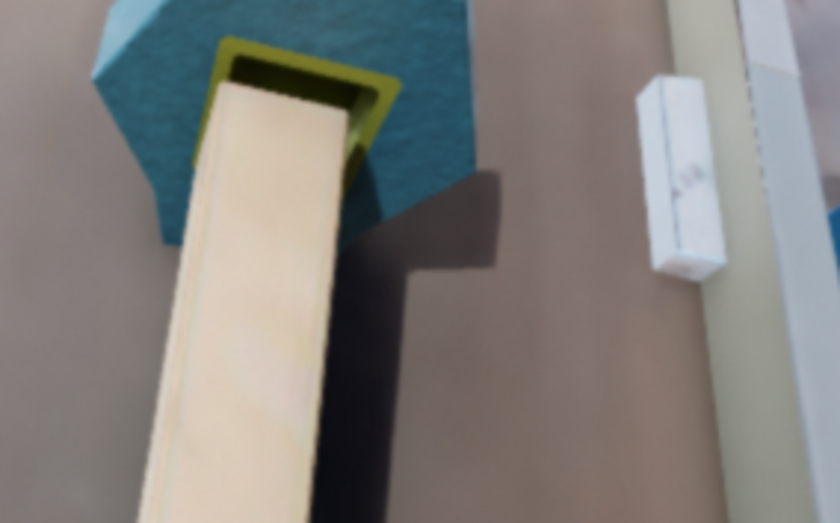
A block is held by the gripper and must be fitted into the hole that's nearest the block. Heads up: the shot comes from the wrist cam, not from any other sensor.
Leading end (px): [268, 139]
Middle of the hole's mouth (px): [287, 129]
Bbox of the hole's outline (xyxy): [206, 52, 381, 192]
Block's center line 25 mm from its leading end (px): [257, 220]
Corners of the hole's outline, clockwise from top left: [234, 52], [381, 89], [331, 192], [206, 163]
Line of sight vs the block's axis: 50 deg
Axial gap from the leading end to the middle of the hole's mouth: 4 mm
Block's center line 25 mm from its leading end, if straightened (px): [257, 215]
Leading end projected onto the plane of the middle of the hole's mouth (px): [270, 126]
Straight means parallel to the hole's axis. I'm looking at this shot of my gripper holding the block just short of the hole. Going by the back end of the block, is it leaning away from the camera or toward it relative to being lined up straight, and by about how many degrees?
Away from the camera, 5°
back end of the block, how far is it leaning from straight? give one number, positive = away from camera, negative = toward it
+5°
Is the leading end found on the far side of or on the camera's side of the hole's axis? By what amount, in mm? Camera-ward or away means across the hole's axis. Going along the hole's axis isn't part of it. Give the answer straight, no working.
0 mm
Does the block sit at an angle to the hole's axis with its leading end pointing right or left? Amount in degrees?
1 deg left
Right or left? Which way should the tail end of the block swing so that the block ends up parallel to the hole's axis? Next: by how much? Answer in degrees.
1 deg left
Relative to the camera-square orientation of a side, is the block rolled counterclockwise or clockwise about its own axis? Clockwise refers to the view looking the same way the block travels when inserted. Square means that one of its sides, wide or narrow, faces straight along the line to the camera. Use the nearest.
Clockwise
